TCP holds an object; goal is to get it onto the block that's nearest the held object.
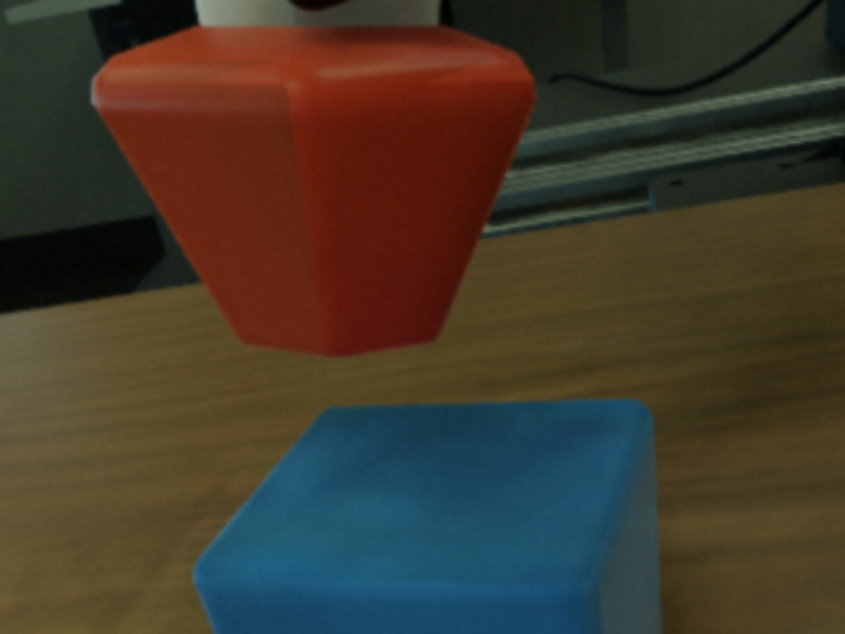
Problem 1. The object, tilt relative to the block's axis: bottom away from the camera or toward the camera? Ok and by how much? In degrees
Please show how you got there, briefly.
If it were straight, the object would be seen about 73° from end-on
It's seen about 77° from end-on
Its top leans 77 - 73 = 4° away from the camera, so its bottom points toward the camera
So: Toward, 4°
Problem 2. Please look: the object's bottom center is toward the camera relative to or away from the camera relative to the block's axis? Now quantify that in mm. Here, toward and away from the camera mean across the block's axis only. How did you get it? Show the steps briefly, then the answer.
Bottom at [342, 331], block at [430, 473]
Gap along the axis ≈ 11.1 mm
Pushed straight on, it lands at [375, 474]
Its miss has a component of 9.5 px away from the camera
Scale that way ≈ 5.62 px/mm
Offset = 9.5 / 5.62 = 1.7 mm
So: Away, 1.7 mm
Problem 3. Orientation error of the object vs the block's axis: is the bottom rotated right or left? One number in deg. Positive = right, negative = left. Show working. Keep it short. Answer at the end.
Bottom at [342, 331]
10 mm back along its center line: [331, 171]
If it were straight, that would be at [306, 175]
The difference has a component of 24.7 px right
At about 15.31 px/mm, that's 24.7 / 15.31 = 1.6 mm
Its top leans asin(1.6 / 10) = 9° that way, so its bottom points left
So: -9
